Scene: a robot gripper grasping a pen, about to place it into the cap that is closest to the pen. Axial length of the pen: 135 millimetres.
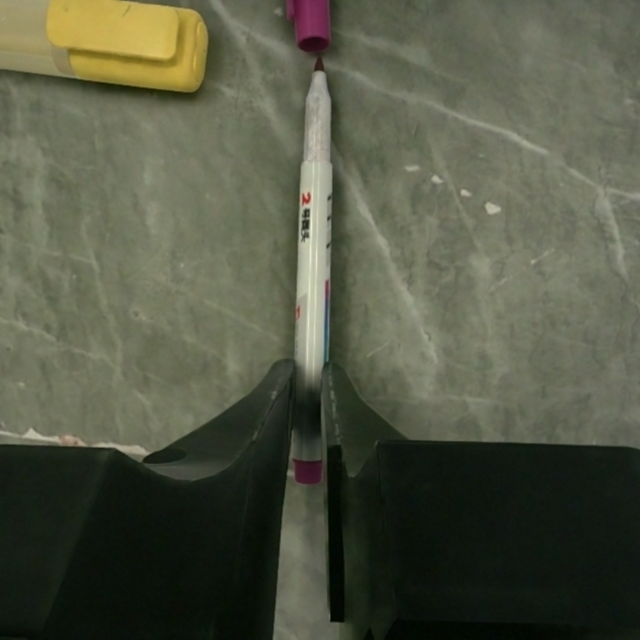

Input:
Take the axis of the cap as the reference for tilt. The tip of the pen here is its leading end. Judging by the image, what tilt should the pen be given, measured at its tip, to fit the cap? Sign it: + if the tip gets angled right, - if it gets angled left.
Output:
-5°

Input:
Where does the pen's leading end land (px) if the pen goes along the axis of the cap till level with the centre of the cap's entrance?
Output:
[318, 46]

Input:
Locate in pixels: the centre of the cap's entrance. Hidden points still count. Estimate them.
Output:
[313, 44]

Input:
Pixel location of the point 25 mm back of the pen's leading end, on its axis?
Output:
[317, 134]

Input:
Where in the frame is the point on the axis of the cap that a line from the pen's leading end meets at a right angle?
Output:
[314, 55]

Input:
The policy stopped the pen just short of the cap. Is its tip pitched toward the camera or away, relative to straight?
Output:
Its tip is pitched away from the camera.

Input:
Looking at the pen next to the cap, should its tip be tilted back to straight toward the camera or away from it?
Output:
Its tip should be tilted back toward the camera.

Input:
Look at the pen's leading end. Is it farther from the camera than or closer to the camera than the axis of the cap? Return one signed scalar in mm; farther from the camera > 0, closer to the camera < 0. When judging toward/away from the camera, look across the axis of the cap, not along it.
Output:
2

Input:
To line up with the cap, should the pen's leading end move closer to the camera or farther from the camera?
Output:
closer

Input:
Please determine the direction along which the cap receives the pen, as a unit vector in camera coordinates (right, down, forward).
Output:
[-0.07, -0.99, -0.08]

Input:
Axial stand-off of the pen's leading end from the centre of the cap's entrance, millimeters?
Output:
3 mm

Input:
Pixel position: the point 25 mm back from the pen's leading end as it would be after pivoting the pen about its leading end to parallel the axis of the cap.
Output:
[324, 137]

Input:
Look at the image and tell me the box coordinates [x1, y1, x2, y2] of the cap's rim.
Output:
[299, 36, 328, 51]

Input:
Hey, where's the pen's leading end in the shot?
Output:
[319, 57]

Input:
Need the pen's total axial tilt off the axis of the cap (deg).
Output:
8
